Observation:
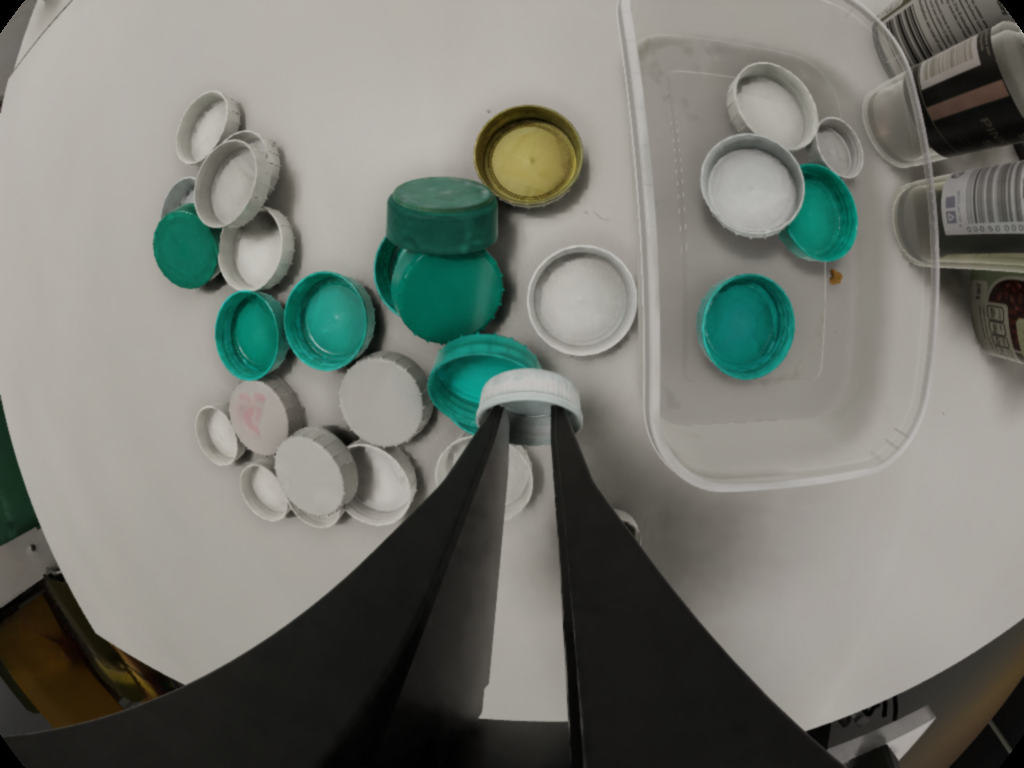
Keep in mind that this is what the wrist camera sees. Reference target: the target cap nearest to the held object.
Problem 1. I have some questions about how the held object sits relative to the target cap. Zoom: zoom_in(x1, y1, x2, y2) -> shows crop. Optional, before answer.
zoom_in(320, 130, 740, 550)
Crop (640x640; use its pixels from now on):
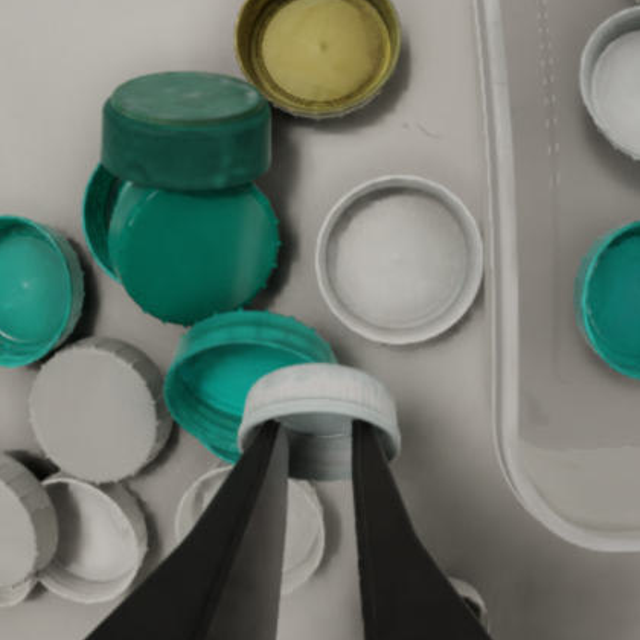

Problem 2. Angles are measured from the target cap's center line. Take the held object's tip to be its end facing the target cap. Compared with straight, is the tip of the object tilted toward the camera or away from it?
The tip is tilted 9° toward the camera.

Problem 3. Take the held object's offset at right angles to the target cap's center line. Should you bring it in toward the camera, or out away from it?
Out away from it

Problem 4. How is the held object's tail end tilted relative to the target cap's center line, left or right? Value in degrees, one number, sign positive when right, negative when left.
1

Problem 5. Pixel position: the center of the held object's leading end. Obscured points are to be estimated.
(320, 399)

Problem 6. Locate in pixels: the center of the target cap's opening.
(250, 404)

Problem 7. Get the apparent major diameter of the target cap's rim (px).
170

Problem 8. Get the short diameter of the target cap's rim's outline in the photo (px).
105

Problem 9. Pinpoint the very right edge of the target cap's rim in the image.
(337, 413)

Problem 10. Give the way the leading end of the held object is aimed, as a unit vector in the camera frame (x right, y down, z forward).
[0.05, -0.86, 0.51]

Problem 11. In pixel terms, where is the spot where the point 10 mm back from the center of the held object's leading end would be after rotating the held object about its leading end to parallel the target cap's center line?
(318, 445)

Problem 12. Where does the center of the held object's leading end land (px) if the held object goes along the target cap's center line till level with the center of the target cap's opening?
(324, 326)
